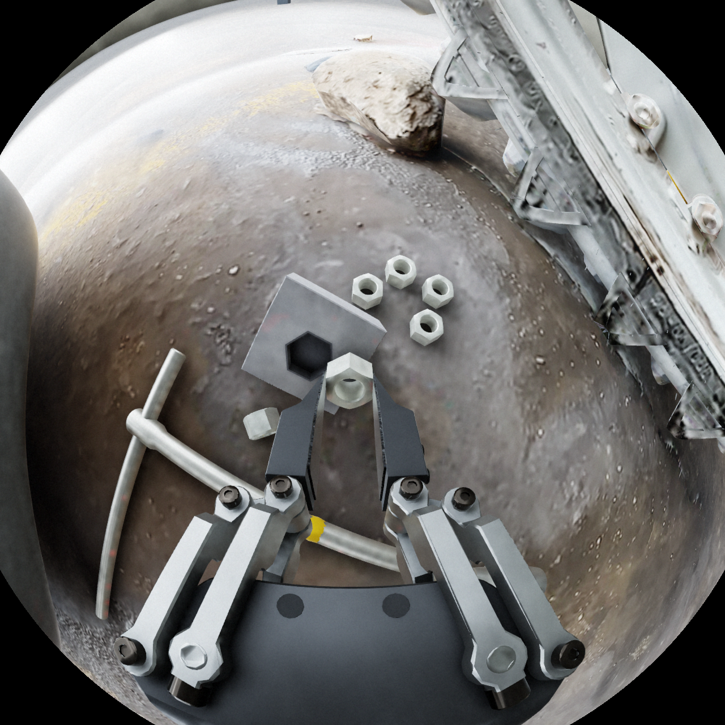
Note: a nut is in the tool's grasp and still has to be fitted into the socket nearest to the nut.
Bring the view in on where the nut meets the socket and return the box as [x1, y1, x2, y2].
[200, 270, 410, 480]
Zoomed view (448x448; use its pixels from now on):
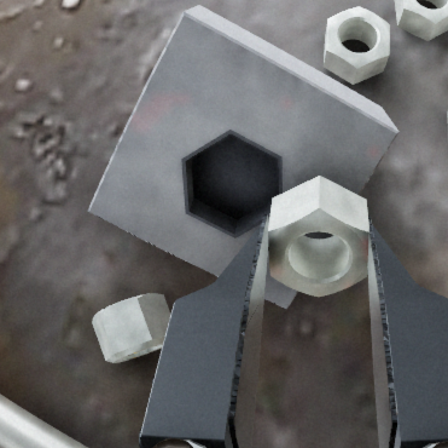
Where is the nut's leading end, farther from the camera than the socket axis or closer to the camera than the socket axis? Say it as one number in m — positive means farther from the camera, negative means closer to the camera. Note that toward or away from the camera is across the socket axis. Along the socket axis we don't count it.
0.0046
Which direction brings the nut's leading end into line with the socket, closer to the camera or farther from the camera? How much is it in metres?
0.0046 m closer
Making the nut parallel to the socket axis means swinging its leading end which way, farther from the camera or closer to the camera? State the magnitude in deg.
13° farther
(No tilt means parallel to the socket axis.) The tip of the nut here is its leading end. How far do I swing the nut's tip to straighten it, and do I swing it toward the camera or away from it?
13°, away from the camera
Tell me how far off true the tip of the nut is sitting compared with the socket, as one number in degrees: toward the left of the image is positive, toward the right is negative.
-3°
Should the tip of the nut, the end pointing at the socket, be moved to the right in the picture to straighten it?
No
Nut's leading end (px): [319, 216]
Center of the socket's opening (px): [232, 185]
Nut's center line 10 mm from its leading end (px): [318, 245]
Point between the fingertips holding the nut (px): [317, 223]
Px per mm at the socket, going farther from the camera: 4.3
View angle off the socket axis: 20°
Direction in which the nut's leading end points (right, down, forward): [-0.03, -0.55, 0.83]
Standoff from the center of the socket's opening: 0.0057 m
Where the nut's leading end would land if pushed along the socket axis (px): [317, 207]
